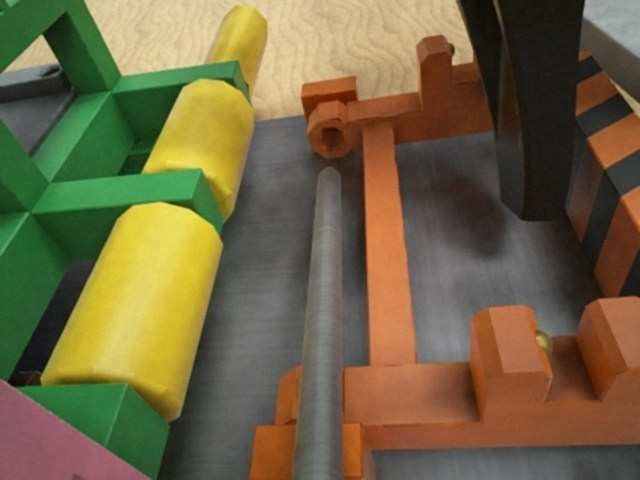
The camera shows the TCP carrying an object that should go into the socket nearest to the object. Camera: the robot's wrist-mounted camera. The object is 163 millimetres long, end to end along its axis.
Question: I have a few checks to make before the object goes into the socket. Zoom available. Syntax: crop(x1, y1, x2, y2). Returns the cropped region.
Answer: crop(260, 110, 420, 270)
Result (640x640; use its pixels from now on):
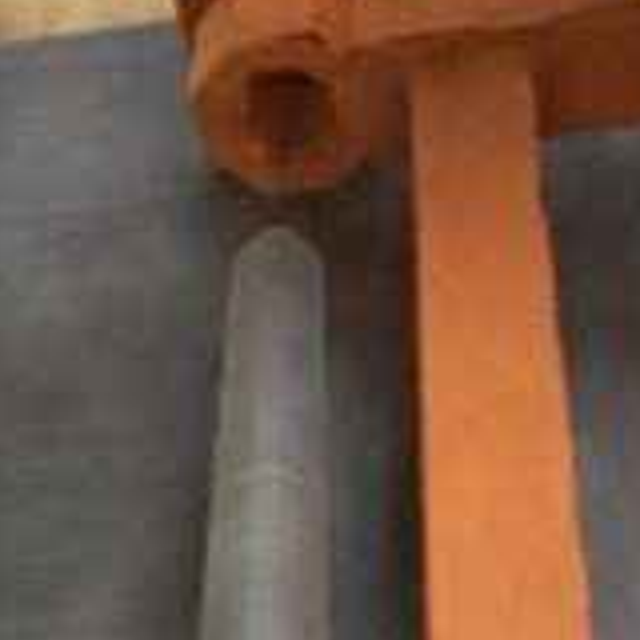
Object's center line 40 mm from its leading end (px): [265, 576]
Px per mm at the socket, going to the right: 14.3
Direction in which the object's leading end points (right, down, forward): [0.03, -0.54, 0.84]
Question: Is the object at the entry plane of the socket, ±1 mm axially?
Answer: No
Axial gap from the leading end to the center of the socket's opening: 0.94 cm
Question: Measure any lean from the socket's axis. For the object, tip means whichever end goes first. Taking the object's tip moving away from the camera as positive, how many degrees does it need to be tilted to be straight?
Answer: -15°
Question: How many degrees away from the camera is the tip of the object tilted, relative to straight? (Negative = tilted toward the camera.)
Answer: 15°
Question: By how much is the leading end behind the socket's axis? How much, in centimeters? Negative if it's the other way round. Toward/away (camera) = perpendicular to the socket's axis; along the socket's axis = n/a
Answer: 0.36
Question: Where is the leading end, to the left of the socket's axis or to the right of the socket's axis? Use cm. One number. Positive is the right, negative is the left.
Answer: -0.01
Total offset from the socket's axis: 0.36 cm
